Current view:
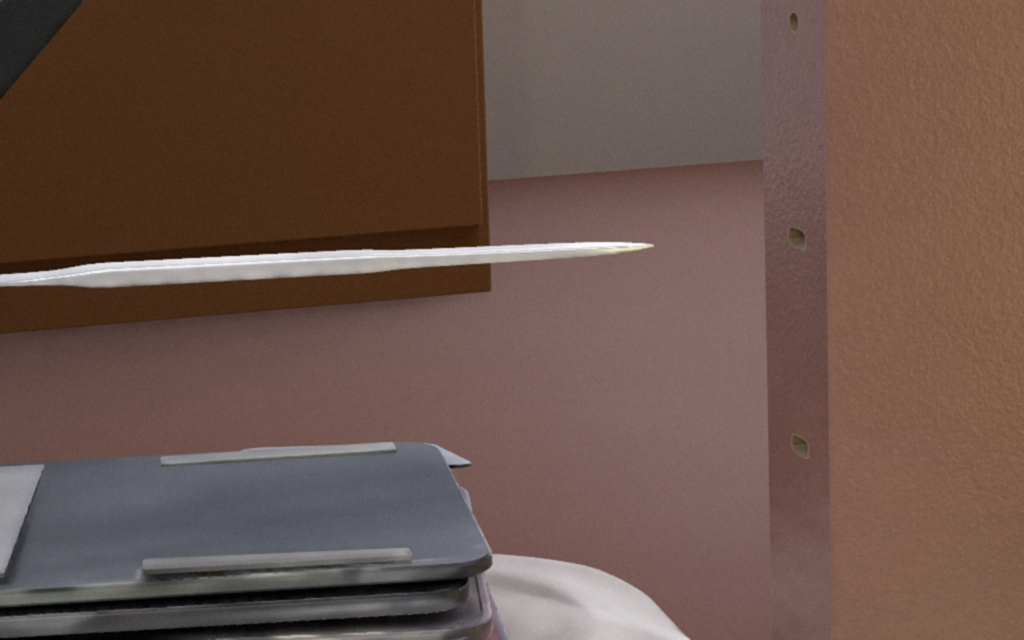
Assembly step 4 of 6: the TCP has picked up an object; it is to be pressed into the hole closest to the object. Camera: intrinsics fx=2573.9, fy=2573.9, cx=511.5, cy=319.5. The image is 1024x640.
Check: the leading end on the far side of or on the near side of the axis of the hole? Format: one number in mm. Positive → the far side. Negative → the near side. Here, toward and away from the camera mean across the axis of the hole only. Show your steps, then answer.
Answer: Leading end at [653, 245], hole at [797, 238]
Gap along the axis ≈ 26.2 mm
Pushed straight in, it lands at [790, 230]
Its miss has a component of 5.5 px to the far side
Scale that way ≈ 2.42 px/mm
Offset = 5.5 / 2.42 = 2.3 mm
Answer: 2.3
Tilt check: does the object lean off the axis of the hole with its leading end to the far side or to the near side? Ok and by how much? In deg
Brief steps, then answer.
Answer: If it were straight, the object would be seen about 68° from end-on
It's seen about 65° from end-on
Its back end leans 68 - 65 = 3° to the near side, so its leading end points to the far side
Answer: far side, 3°
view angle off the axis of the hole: 65°
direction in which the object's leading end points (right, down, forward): [0.93, -0.06, 0.36]
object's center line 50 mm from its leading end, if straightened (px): [376, 277]
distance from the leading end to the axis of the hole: 2.8 mm
